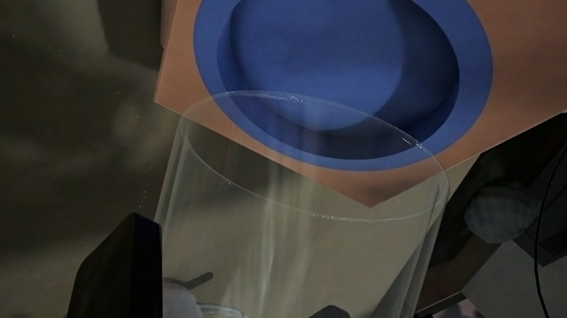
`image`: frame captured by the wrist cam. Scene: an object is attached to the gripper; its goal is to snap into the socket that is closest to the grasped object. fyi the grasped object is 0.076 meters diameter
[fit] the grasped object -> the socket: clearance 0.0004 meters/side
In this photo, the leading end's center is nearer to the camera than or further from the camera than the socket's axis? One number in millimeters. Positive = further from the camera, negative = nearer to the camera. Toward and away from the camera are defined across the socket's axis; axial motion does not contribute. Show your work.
Leading end at [306, 171], socket at [328, 89]
Gap along the axis ≈ 30.6 mm
Pushed straight in, it lands at [328, 96]
Its miss has a component of 7.4 px further from the camera
Scale that way ≈ 2.15 px/mm
Offset = 7.4 / 2.15 = 3.4 mm
So: 3.4

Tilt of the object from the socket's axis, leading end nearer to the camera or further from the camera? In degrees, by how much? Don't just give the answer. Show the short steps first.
If it were straight, the object would be seen about 59° from end-on
It's seen about 67° from end-on
Its tail end leans 67 - 59 = 8° further from the camera, so its leading end points nearer to the camera
So: 8° nearer

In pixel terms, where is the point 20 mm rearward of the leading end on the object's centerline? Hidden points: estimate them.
[288, 238]

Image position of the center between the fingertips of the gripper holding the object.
[231, 272]

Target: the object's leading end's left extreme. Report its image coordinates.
[181, 137]

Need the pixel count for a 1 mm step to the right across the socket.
3.1

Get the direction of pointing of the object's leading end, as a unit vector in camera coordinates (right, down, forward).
[0.26, -0.88, 0.40]

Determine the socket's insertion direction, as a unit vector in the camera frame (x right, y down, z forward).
[0.27, -0.80, 0.53]
